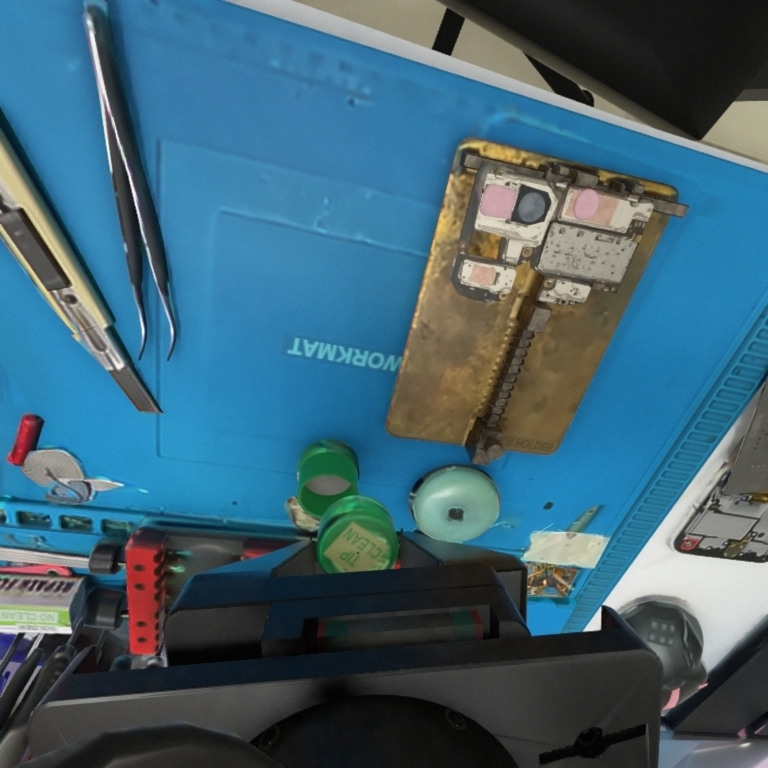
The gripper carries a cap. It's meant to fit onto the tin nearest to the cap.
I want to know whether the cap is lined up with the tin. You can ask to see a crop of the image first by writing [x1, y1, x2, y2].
[230, 430, 410, 610]
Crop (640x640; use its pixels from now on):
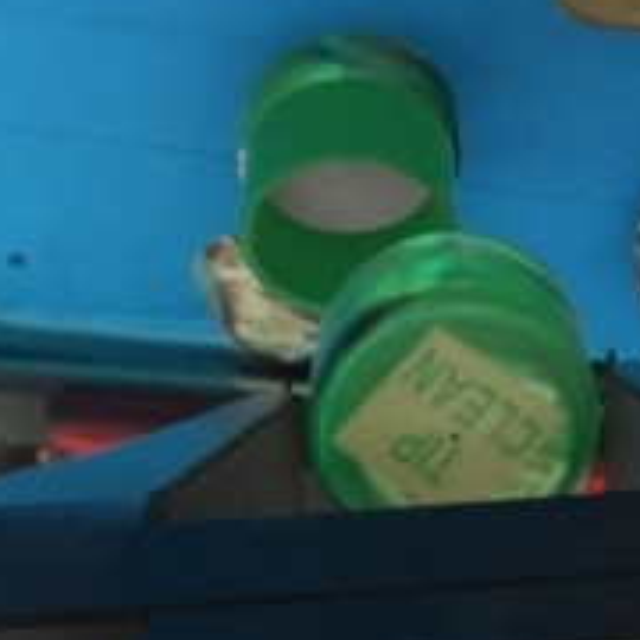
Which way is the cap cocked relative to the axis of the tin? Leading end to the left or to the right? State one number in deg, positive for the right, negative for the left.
1
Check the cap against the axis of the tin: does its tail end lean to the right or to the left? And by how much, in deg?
1° left
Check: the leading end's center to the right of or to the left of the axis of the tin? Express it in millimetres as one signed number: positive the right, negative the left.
11.4
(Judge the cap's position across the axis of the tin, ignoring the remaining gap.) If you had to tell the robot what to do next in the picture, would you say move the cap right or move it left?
I'd say move it left.
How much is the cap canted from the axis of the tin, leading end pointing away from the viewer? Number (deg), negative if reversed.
22
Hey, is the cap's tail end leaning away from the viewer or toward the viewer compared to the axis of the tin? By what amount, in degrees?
22° toward
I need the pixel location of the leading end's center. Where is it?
(450, 361)
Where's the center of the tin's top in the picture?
(348, 236)
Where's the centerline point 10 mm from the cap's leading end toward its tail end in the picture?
(452, 404)
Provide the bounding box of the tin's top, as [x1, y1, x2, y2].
[237, 151, 457, 315]
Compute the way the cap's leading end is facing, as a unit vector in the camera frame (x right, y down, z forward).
[-0.08, -0.13, 0.99]
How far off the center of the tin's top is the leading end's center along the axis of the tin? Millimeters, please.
20.9 mm
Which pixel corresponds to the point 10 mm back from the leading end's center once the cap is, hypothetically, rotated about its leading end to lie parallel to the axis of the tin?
(454, 435)
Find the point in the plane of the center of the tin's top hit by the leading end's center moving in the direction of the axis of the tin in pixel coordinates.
(443, 228)
